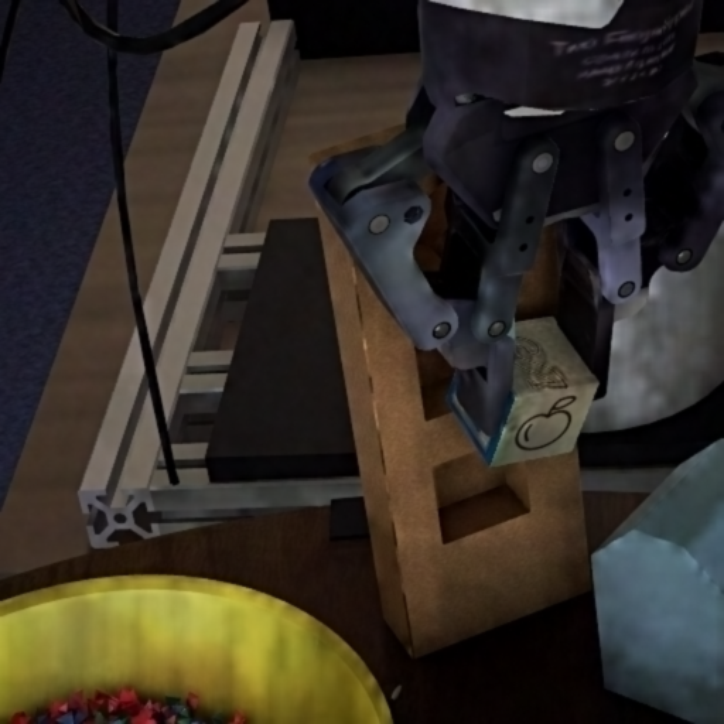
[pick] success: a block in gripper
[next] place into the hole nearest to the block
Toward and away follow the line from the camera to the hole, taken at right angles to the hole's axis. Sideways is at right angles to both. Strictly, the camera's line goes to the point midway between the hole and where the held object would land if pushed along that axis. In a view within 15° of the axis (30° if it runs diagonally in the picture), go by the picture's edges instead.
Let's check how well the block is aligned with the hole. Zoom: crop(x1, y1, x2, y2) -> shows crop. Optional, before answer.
crop(340, 220, 600, 480)
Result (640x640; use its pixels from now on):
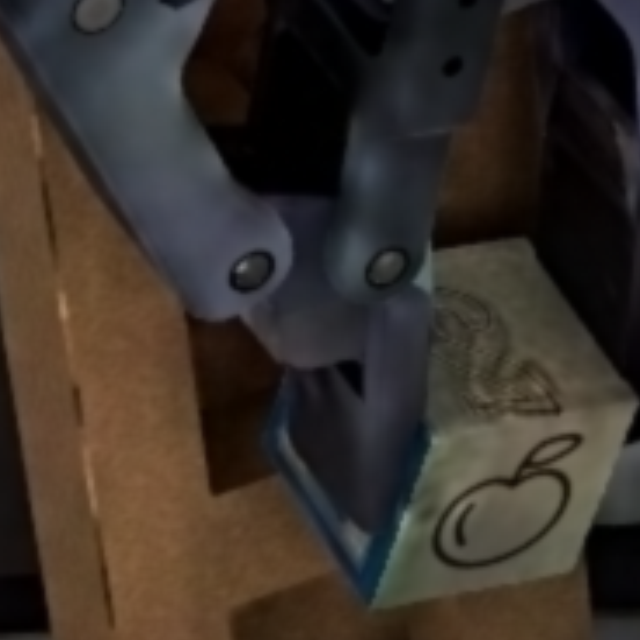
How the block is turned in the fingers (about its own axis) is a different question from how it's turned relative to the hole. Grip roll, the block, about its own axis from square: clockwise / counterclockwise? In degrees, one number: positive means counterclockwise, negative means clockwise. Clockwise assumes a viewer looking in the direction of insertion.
-9.8
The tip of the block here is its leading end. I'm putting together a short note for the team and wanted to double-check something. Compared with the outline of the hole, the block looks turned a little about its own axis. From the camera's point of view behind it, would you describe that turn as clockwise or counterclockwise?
Clockwise
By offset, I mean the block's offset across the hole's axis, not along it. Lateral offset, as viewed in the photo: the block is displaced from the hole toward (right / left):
Right
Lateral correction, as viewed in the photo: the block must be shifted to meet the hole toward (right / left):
Left
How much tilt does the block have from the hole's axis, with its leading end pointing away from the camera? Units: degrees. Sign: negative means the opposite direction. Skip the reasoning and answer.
-14.3
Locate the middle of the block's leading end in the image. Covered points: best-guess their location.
(391,338)
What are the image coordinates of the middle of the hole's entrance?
(311,354)
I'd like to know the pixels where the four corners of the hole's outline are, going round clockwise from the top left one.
(181,290), (412,208), (436,416), (210,498)
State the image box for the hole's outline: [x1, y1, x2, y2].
[181, 208, 436, 498]
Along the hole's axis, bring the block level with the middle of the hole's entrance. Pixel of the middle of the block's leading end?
(371,316)
